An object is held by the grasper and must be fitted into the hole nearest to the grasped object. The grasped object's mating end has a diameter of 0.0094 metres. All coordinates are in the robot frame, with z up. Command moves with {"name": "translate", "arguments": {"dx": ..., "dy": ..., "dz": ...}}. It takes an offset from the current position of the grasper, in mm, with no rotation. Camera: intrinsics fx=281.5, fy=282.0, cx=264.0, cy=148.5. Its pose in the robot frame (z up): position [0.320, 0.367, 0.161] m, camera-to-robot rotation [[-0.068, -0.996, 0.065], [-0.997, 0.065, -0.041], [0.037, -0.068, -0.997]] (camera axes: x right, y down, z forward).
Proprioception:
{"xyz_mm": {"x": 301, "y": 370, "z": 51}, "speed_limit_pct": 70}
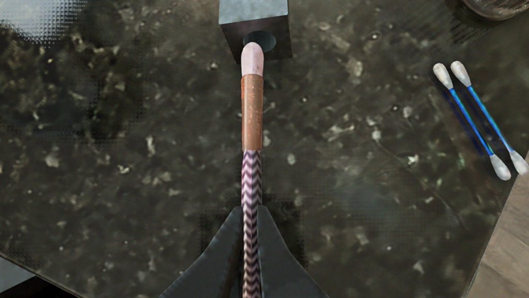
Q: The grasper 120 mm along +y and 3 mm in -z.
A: {"name": "translate", "arguments": {"dx": 0, "dy": 120, "dz": -3}}
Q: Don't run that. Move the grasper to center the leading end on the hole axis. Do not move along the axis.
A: {"name": "translate", "arguments": {"dx": -1, "dy": -3, "dz": -3}}
